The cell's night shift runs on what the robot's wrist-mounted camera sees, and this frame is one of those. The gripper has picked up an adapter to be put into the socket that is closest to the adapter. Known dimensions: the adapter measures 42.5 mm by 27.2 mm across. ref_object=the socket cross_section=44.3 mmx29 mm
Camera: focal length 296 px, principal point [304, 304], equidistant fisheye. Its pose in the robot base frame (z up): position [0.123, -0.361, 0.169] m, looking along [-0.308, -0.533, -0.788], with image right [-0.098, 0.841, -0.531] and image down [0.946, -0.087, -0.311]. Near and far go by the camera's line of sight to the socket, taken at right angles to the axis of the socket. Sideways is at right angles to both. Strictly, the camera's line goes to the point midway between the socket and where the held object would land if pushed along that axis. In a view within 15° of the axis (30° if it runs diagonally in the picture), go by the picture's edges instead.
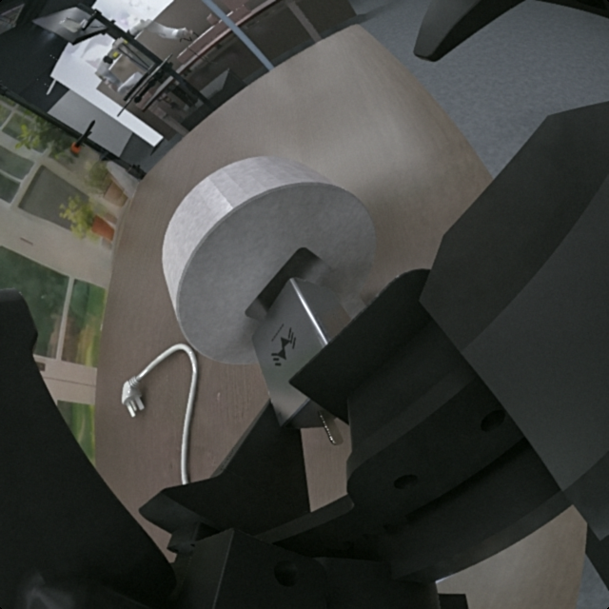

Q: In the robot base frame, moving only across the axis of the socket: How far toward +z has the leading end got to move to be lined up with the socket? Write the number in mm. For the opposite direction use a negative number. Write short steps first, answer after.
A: Move to the right ≈ 6.7 mm, along [-0.65, 0.71, -0.27]
Move further from the camera ≈ -6.6 mm, along [0.18, -0.20, -0.96]
z: 6.7 × -0.27 + -6.6 × -0.96 = 4.5 mm
Answer: 4.5
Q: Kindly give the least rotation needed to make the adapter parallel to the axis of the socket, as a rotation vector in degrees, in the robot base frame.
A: [-7, 8, 5]
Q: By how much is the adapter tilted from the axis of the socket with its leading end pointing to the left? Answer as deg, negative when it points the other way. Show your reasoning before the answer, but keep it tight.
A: Leading end at [291, 315]
50 mm back along its center line: [330, 398]
If it were straight, that would be at [348, 394]
The difference has a component of 15.6 px to the left
At about 2.46 px/mm, that's 15.6 / 2.46 = 6.3 mm
Its back end leans asin(6.3 / 50) = 7° that way, so its leading end points to the right
Answer: -7
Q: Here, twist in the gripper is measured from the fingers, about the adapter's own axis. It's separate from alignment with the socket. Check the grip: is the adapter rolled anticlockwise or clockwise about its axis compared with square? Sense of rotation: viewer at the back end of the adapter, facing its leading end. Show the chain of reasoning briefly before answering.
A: Across its leading end, its midline runs from [270, 344] to [314, 282]
Square in the fingers, that would run from [265, 342] to [319, 285]
So it's rolled about 10° anticlockwise
Answer: anticlockwise
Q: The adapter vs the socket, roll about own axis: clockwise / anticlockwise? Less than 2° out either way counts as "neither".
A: anticlockwise
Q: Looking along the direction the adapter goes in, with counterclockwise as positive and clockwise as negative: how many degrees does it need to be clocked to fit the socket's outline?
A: -13°
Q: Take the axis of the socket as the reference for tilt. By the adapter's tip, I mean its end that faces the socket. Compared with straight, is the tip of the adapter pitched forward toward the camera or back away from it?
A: The tip is pitched back away from the camera.
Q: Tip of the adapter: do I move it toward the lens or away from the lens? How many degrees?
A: Toward the lens, 9°
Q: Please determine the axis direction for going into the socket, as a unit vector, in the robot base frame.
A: [-0.74, -0.68, 0.00]
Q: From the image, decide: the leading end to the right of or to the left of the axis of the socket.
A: left
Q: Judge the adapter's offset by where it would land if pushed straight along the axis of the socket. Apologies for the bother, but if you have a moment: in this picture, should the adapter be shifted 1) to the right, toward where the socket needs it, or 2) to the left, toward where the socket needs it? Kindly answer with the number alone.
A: 1
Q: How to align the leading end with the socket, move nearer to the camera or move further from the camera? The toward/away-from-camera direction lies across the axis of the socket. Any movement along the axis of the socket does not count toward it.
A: nearer
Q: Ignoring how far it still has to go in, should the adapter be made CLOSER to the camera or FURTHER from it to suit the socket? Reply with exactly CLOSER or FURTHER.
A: CLOSER
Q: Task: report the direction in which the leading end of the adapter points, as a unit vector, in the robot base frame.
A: [-0.78, -0.60, -0.18]
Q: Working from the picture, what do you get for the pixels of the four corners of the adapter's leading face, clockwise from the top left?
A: [291, 274], [334, 290], [291, 348], [248, 340]
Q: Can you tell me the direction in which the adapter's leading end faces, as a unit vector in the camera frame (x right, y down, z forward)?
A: [-0.34, -0.63, 0.70]
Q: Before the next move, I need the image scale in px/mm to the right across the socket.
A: 2.0
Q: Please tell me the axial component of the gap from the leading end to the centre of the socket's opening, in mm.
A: 8.3 mm
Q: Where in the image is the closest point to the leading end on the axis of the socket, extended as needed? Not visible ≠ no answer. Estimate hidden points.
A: [297, 300]
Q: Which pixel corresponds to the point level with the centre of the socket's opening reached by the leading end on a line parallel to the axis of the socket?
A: [283, 304]
